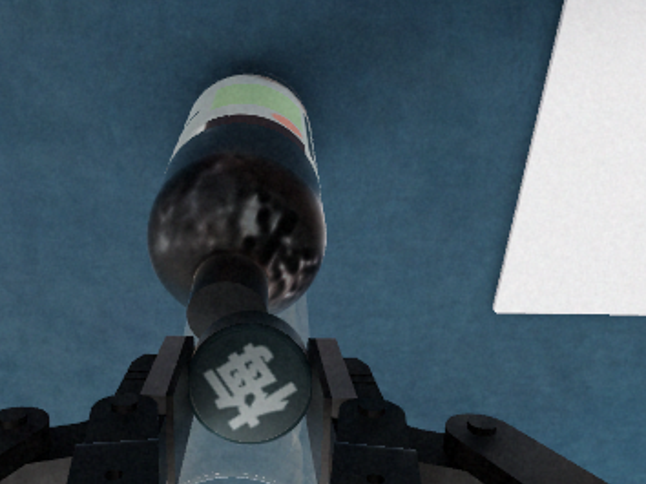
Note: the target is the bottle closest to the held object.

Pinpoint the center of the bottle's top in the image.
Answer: (227,316)

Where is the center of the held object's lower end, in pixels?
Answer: (250,367)

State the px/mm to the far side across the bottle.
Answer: 2.8

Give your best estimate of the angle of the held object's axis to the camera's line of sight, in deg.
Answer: 18°

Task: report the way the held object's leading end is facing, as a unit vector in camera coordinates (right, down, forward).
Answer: [0.00, -0.16, 0.99]

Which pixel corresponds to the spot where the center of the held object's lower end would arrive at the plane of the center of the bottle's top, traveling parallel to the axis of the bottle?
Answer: (253,307)

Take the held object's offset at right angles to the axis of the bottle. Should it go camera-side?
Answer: No.

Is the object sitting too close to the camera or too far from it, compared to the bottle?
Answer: Too close

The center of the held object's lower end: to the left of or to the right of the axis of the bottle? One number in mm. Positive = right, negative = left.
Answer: 7.4

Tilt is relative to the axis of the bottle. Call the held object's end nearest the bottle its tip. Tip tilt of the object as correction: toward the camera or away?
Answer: As correction, the tip should be tilted 21° toward the camera.

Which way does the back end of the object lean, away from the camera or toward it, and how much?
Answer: Toward the camera, 21 degrees.
